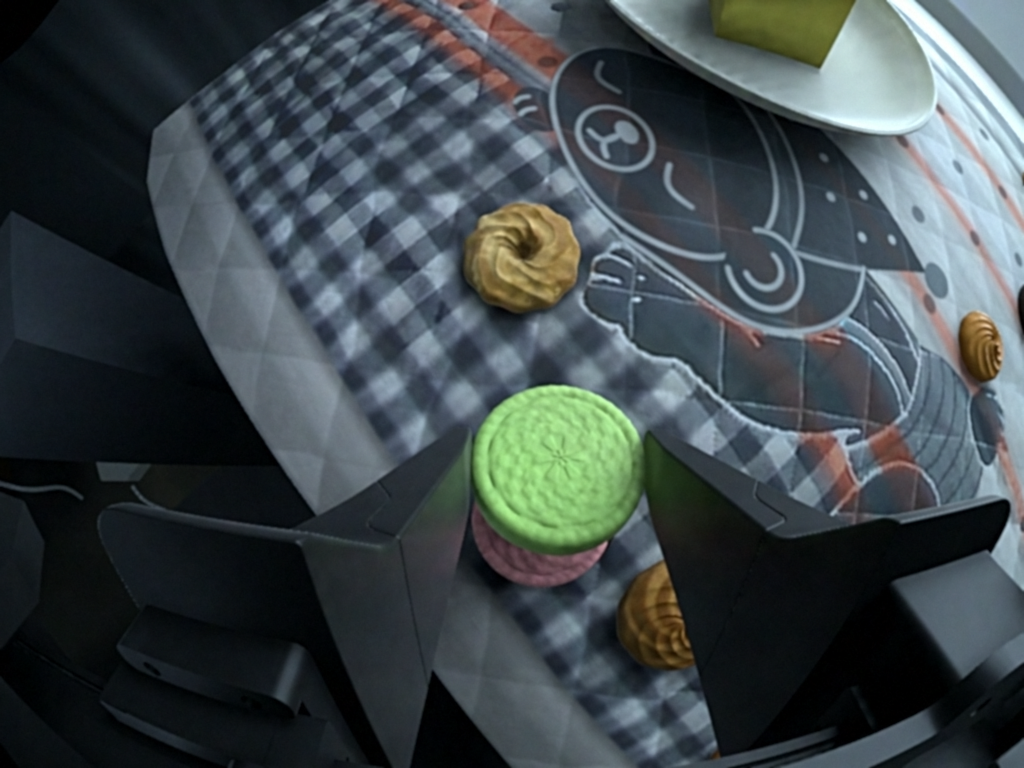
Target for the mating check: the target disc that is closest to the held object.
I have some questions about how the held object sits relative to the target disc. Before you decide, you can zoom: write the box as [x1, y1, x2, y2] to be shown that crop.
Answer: [300, 280, 720, 700]
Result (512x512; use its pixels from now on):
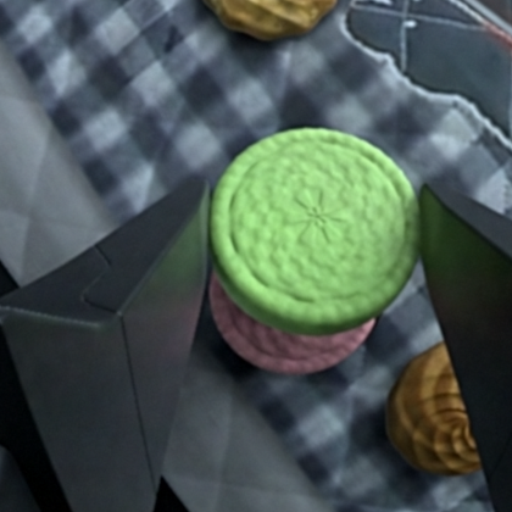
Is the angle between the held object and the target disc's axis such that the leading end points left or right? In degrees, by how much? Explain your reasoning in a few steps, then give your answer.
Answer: Leading end at (312, 237)
10 mm back along its center line: (317, 216)
If it were straight, that would be at (314, 239)
The difference has a component of 3.7 px right
At about 5.41 px/mm, that's 3.7 / 5.41 = 0.7 mm
Its rear end leans asin(0.7 / 10) = 4° that way, so its leading end points left
Answer: Left, 4 degrees
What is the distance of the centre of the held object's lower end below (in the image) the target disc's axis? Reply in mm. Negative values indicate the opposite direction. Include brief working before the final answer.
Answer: Leading end at (312, 237), target disc at (294, 294)
Gap along the axis ≈ 13.4 mm
Pushed straight on, it lands at (310, 235)
Its miss has a component of 58.7 px toward the top of the picture
Scale that way ≈ 4.4 px/mm
Offset = 58.7 / 4.4 = 13.3 mm
Answer: -13.3
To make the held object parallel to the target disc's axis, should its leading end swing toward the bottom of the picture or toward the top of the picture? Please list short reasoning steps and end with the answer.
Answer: Leading end at (312, 237)
10 mm back along its center line: (317, 216)
If it were straight, that would be at (314, 239)
The difference has a component of 22.8 px toward the top of the picture
At about 5.39 px/mm, that's 22.8 / 5.39 = 4.2 mm
Its rear end leans asin(4.2 / 10) = 25° that way, so its leading end points toward the bottom of the picture
Answer: Up
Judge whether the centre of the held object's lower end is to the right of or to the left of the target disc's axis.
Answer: Right
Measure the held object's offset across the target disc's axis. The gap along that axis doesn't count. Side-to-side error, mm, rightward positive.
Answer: 3.6 mm
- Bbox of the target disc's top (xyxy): [211, 210, 378, 374]
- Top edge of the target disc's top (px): (294, 209)
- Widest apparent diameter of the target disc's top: 169 px
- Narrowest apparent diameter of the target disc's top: 164 px
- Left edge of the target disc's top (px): (209, 293)
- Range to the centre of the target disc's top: 13.0 cm
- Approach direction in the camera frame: [0.07, 0.15, 0.99]
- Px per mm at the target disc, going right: 4.5
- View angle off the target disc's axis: 8 degrees
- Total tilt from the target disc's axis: 25 degrees
